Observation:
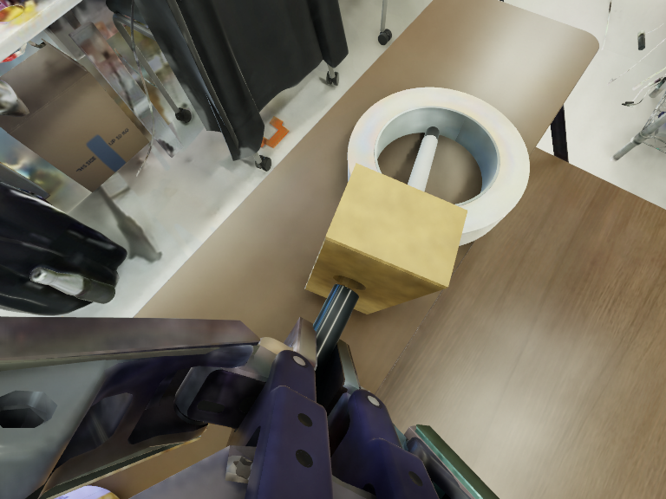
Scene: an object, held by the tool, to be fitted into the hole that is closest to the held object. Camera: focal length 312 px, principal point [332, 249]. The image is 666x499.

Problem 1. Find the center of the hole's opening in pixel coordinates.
[349, 282]

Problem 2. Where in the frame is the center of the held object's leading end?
[346, 290]

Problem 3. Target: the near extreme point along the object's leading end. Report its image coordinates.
[347, 287]

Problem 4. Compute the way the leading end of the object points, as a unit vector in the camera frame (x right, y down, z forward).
[0.45, -0.83, 0.34]

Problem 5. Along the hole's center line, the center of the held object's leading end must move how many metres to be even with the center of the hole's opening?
0.0037 m

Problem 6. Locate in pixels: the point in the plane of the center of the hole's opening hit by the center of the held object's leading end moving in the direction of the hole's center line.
[349, 282]

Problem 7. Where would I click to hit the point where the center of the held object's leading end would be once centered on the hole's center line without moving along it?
[346, 290]

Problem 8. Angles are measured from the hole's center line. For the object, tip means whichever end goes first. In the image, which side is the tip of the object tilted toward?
Right

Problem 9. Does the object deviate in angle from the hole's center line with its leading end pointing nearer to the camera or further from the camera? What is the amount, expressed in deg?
Further, 2°
